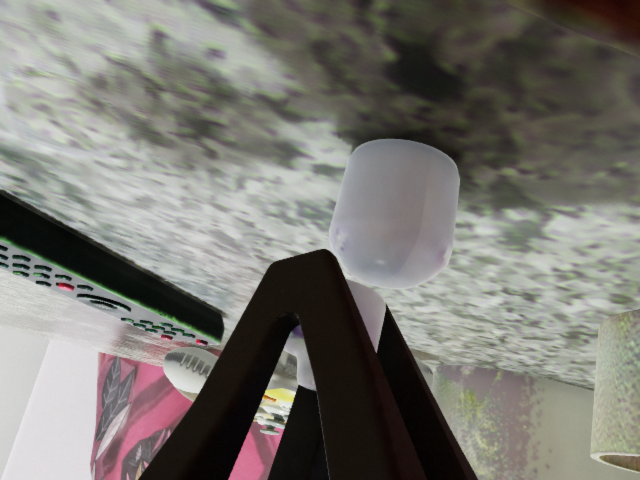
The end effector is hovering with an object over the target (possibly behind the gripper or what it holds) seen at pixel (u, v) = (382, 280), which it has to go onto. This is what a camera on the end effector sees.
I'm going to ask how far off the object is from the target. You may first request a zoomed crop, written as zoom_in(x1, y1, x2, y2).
zoom_in(210, 180, 500, 470)
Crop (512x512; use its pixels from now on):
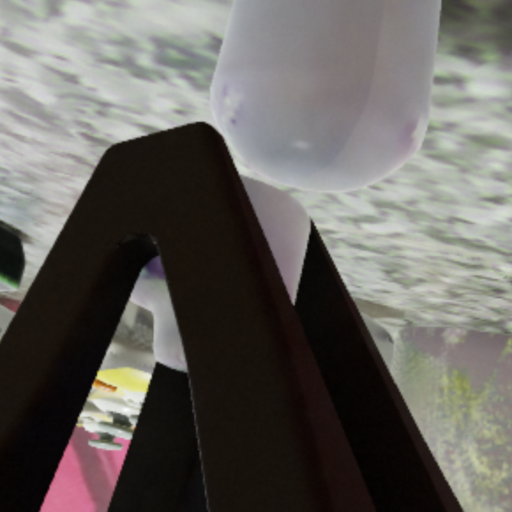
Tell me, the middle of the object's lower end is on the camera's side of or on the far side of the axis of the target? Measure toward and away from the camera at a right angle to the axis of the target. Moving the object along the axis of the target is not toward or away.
camera's side
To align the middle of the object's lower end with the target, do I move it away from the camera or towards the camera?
away
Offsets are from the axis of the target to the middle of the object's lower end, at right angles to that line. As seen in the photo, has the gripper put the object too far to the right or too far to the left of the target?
It has put it too far to the left.
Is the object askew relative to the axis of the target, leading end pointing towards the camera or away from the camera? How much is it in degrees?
5 degrees away
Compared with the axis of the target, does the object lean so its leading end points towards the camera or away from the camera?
away
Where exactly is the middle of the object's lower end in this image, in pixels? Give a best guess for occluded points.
[220, 200]
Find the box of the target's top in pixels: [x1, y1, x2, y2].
[243, 154, 368, 197]
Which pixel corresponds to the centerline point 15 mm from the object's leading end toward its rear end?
[196, 317]
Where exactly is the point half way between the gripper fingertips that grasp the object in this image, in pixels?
[212, 176]
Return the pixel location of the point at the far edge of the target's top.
[300, 193]
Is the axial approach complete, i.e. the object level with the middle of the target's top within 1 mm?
no
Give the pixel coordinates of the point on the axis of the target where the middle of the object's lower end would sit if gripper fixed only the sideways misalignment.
[294, 234]
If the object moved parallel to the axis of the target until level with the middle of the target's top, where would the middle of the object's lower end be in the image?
[233, 140]
